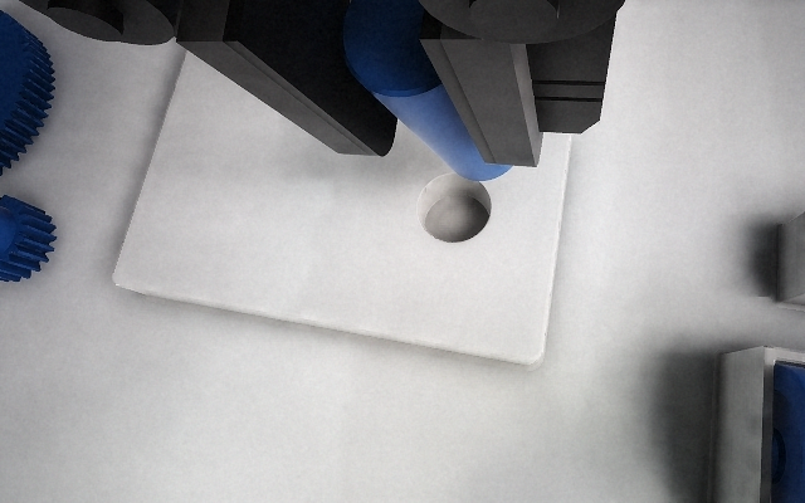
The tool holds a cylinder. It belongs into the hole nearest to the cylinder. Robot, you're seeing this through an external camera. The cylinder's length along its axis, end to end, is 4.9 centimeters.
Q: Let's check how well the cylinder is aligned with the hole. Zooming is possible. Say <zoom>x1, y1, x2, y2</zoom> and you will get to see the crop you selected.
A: <zoom>270, 0, 640, 370</zoom>
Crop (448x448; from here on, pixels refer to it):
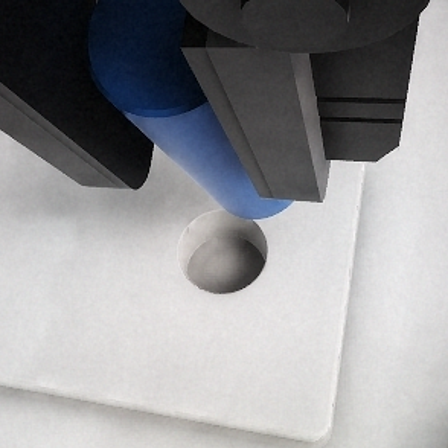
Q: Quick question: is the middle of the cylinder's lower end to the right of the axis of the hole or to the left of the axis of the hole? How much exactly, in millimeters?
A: 7 mm right
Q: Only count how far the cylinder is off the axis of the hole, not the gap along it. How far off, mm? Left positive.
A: -7 mm
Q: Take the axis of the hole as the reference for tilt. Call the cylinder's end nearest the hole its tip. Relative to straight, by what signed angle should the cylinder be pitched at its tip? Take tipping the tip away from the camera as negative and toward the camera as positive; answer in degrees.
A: +10.7°
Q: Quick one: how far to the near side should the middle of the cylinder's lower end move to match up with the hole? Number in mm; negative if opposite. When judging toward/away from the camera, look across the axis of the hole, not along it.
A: 6
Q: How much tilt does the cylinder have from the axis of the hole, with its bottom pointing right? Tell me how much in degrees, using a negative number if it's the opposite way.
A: 10.1
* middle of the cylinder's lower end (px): [257, 171]
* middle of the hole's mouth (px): [222, 250]
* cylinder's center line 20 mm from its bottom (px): [231, 131]
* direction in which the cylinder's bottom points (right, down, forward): [0.31, 0.07, 0.95]
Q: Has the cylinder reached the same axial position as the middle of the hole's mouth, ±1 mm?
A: no
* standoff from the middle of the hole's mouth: 20 mm
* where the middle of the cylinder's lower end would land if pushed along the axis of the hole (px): [258, 218]
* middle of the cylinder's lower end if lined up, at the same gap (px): [214, 208]
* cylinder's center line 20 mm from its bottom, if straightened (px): [255, 101]
